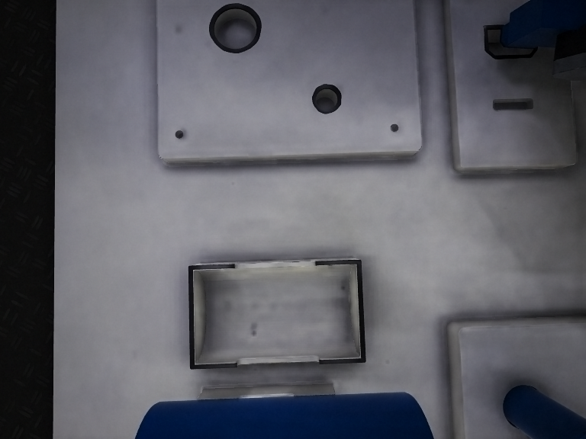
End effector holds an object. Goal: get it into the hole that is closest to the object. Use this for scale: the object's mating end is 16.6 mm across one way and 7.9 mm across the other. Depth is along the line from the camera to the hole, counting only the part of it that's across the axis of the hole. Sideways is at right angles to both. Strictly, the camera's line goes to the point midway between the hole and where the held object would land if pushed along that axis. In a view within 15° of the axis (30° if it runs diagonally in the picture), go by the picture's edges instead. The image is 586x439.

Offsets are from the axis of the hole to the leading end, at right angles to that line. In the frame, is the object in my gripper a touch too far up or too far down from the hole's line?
down

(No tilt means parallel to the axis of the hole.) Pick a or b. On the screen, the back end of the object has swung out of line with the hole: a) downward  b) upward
a

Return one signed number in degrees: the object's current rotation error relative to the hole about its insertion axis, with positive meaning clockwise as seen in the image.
3

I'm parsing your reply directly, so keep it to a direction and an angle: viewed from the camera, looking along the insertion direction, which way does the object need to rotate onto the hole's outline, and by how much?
counterclockwise 3°

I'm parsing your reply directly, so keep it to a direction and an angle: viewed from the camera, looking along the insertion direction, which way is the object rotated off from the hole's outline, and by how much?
clockwise 3°
